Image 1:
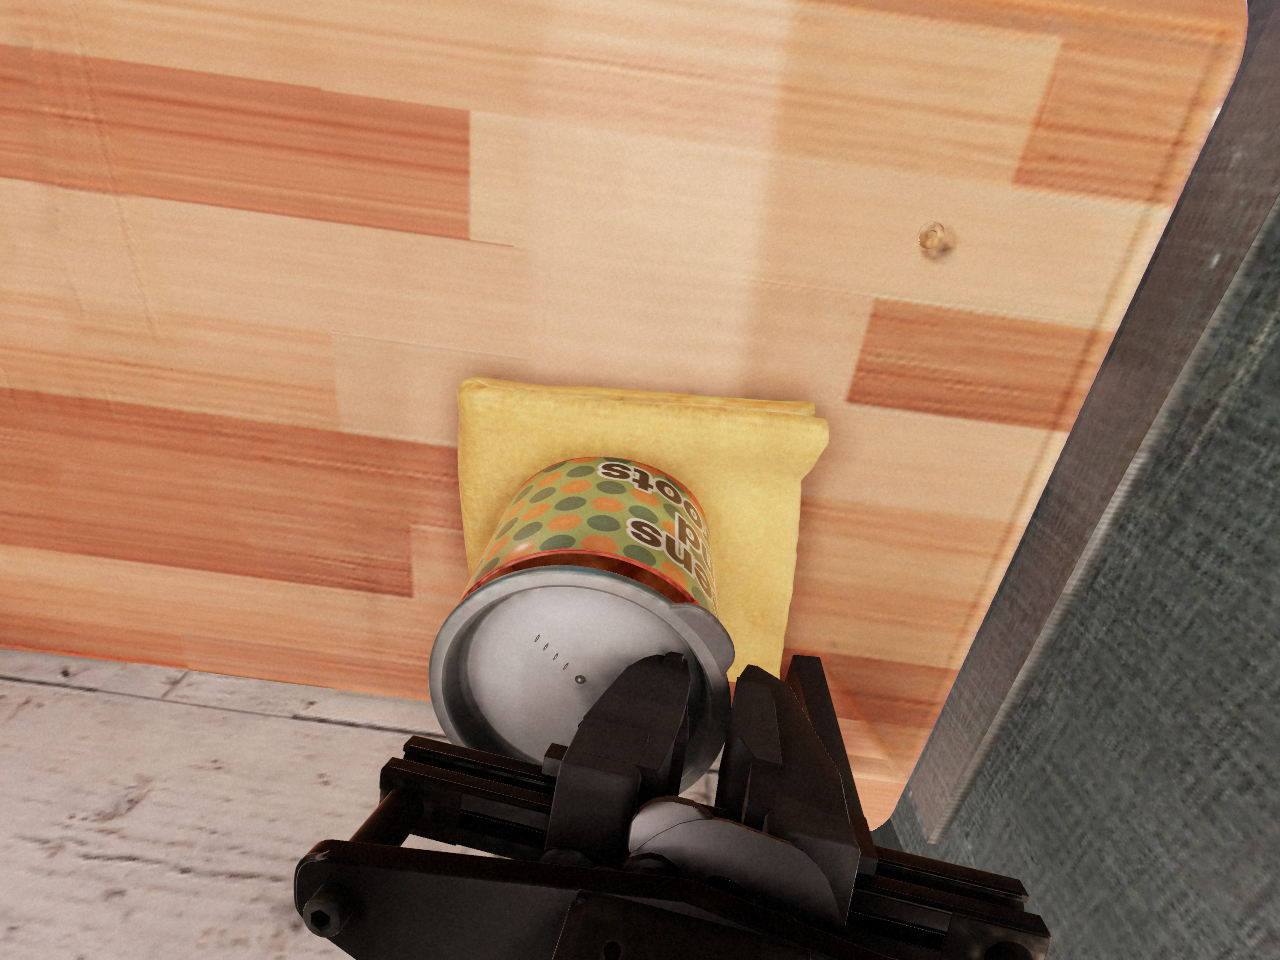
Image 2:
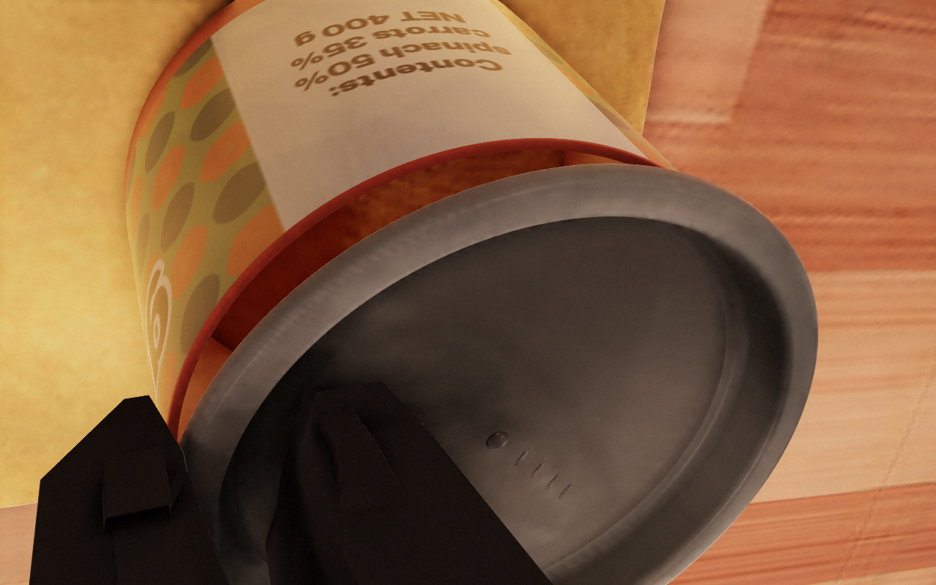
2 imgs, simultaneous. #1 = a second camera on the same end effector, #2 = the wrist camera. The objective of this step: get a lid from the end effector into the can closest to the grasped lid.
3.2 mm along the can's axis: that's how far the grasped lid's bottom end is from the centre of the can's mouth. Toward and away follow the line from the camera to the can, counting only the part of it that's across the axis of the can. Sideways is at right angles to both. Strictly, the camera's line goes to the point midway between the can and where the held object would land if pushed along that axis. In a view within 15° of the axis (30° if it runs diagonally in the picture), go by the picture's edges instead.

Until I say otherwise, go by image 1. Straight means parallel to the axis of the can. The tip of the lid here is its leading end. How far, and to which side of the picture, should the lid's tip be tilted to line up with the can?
4° to the left
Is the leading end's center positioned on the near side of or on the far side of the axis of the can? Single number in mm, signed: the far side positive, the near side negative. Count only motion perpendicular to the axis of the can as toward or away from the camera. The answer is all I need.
+2
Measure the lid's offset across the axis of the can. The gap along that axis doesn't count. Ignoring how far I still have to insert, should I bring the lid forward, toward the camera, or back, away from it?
I should bring it forward.
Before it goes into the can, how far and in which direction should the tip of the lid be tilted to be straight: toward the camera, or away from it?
3° toward the camera
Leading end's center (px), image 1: (581, 683)
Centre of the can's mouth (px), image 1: (583, 667)
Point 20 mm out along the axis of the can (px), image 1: (570, 738)
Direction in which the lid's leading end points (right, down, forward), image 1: [0.11, -0.37, 0.92]
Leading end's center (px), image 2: (494, 428)
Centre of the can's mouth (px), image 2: (483, 421)
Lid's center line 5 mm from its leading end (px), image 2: (514, 463)
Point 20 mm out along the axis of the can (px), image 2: (557, 562)
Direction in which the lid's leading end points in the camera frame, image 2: [-0.37, -0.58, 0.72]
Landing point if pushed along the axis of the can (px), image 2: (484, 408)
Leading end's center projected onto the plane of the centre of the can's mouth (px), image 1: (583, 672)
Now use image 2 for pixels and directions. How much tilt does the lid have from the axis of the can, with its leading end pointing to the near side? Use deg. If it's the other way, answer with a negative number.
+5
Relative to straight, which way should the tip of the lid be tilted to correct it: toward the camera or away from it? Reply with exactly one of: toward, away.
away
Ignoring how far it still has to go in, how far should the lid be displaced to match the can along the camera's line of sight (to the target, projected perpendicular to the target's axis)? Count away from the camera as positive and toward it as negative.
+2 mm
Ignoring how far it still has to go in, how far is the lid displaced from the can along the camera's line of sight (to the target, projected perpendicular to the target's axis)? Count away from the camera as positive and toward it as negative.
-2 mm
